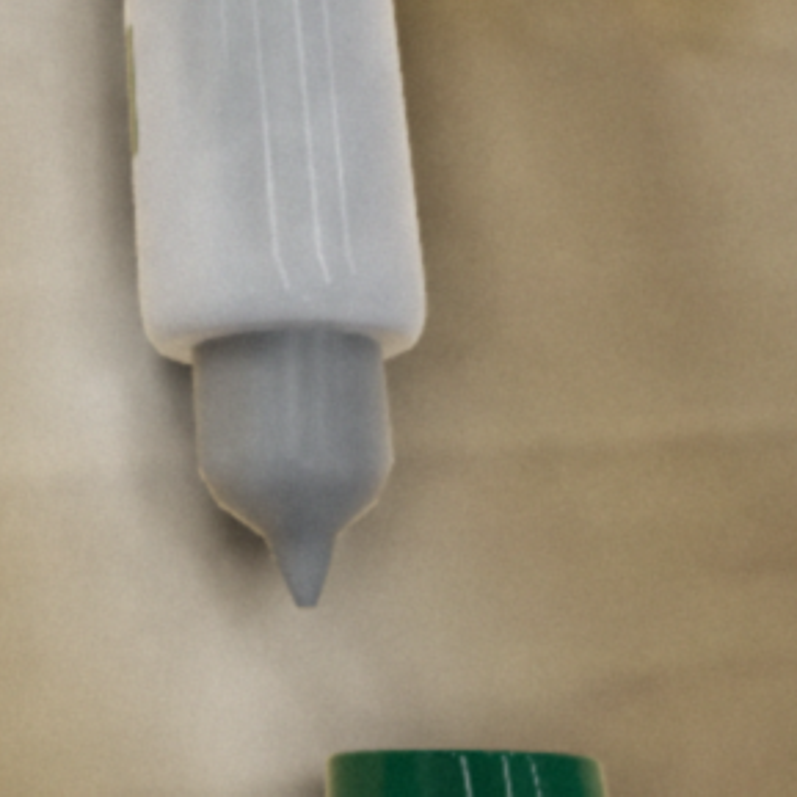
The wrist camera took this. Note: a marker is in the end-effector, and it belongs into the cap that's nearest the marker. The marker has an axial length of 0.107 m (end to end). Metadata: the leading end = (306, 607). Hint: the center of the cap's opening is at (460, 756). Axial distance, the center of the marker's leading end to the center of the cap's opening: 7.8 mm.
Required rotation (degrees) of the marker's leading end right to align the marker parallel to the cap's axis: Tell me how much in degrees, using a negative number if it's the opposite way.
0
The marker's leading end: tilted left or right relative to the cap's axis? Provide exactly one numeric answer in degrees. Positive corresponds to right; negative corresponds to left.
0
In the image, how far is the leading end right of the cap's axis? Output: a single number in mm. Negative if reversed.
-8
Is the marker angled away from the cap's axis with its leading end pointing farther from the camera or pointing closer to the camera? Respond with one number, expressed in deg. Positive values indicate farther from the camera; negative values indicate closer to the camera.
+1
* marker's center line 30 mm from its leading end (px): (265, 115)
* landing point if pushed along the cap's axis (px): (317, 754)
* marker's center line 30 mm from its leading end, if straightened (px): (269, 117)
